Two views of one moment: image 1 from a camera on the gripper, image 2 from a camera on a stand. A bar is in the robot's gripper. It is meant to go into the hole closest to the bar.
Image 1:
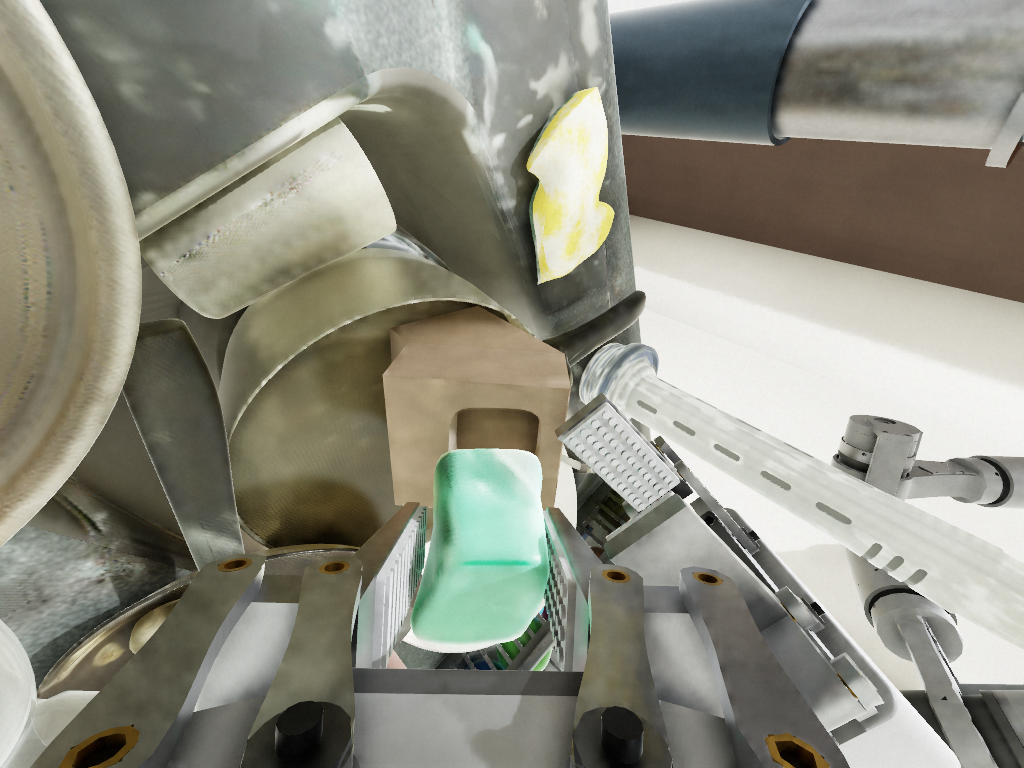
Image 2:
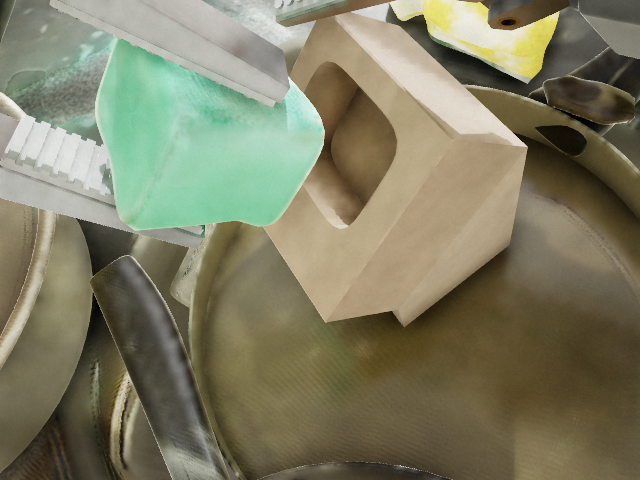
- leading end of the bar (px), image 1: (486, 495)
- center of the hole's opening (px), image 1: (493, 453)
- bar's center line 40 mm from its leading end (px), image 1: (480, 596)
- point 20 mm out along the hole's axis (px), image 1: (488, 483)
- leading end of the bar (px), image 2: (258, 135)
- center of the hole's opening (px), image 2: (333, 144)
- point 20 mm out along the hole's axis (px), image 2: (286, 141)
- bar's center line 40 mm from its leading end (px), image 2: (138, 123)
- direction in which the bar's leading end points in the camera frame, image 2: [0.68, -0.05, 0.73]
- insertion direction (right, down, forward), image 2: [0.74, -0.04, 0.67]
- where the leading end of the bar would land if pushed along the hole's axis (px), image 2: (331, 141)
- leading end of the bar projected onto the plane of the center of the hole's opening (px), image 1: (493, 450)
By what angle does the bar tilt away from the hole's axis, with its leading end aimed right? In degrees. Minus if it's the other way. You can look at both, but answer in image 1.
-4
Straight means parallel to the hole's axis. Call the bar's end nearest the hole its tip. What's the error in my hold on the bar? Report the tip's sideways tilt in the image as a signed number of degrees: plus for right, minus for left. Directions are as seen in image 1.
-4°
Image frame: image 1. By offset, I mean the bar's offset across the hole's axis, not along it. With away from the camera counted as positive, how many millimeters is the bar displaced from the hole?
-1.7 mm
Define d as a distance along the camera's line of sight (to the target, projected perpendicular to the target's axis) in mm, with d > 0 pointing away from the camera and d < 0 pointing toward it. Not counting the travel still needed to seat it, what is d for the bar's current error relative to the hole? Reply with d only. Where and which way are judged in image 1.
-1.7
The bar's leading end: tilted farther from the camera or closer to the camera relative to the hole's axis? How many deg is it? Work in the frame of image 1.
closer, 3°
